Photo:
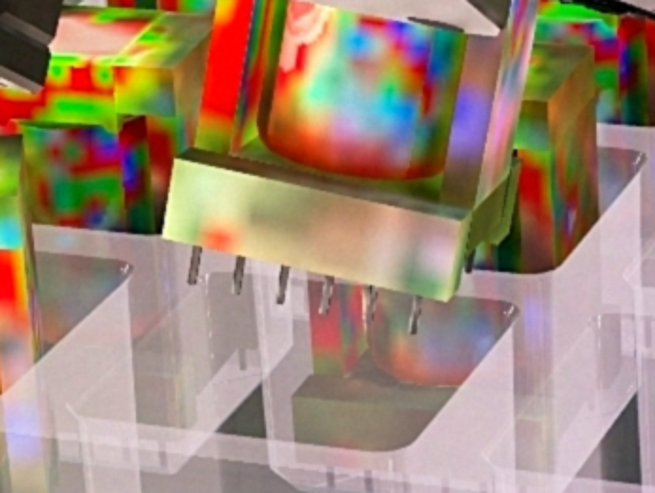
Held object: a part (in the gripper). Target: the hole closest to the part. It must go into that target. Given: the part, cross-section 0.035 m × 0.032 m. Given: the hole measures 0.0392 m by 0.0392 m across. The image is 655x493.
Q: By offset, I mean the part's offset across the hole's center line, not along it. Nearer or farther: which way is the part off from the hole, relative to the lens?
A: Farther
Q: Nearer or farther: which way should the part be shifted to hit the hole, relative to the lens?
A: Nearer
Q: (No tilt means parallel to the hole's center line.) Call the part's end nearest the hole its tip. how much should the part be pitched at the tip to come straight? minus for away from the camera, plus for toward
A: -8°
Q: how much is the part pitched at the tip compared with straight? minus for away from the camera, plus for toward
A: +8°
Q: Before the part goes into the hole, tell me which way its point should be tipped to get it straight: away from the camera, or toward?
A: Away
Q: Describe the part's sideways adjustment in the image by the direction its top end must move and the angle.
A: Left, 13°
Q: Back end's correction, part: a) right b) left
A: b
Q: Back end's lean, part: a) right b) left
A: a
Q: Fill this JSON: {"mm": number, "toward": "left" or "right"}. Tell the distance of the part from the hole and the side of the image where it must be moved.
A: {"mm": 4.6, "toward": "left"}
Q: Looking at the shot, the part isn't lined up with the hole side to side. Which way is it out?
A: Right
